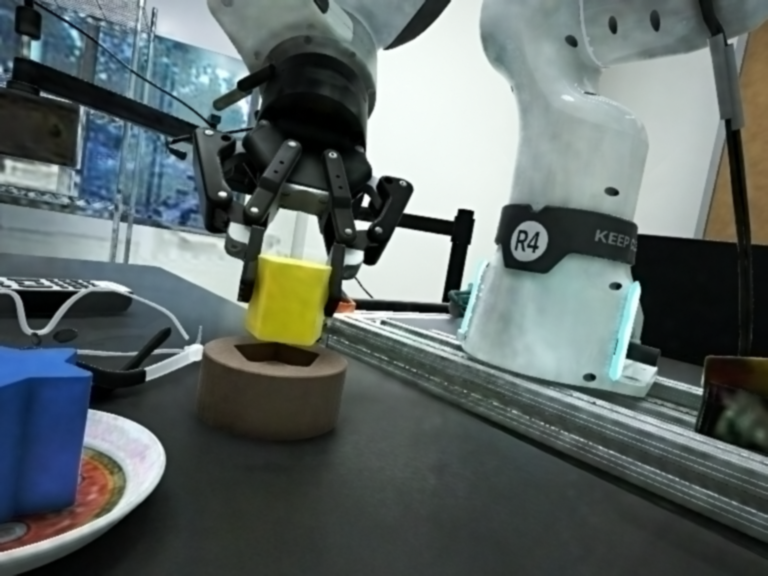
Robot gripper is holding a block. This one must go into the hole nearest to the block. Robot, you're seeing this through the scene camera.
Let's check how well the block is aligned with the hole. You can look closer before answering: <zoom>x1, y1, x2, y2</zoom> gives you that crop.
<zoom>200, 220, 370, 390</zoom>
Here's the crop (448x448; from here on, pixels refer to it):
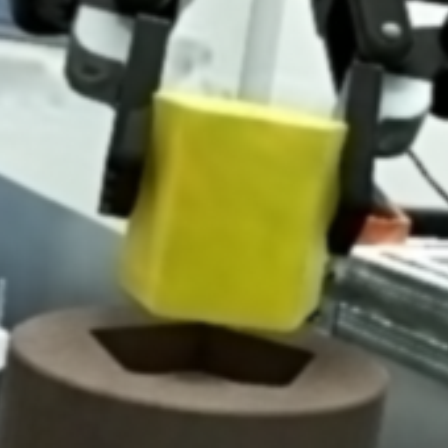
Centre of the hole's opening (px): [206, 351]
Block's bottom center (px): [220, 303]
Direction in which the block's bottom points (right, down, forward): [-0.18, 0.98, 0.09]
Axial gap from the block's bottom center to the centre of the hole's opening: 9.1 mm
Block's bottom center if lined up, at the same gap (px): [212, 306]
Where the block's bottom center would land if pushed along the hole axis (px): [213, 347]
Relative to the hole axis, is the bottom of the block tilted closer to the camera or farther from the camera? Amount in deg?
Closer, 0.3°
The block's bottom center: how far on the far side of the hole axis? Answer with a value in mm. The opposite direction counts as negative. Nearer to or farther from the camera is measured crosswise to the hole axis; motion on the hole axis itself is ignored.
3.6
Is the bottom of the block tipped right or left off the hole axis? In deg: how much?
Left, 0.9°
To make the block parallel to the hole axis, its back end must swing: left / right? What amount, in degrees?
Left, 0.9°
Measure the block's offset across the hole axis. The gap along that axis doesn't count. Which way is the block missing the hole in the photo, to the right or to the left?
It's missing it to the right.
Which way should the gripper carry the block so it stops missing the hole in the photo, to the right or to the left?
It should carry it to the left.
